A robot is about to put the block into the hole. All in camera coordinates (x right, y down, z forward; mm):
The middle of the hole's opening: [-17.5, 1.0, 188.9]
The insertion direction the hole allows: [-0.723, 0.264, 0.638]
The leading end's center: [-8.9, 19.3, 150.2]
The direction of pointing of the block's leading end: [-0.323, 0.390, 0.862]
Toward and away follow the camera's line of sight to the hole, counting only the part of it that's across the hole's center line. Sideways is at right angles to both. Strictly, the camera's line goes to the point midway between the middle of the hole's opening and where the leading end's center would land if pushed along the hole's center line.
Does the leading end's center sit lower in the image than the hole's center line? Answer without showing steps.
yes
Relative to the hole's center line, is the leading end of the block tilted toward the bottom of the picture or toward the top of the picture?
down
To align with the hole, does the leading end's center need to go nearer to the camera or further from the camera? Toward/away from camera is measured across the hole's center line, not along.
further
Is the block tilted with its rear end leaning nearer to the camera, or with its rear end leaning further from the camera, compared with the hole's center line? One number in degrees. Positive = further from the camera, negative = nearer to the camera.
-24
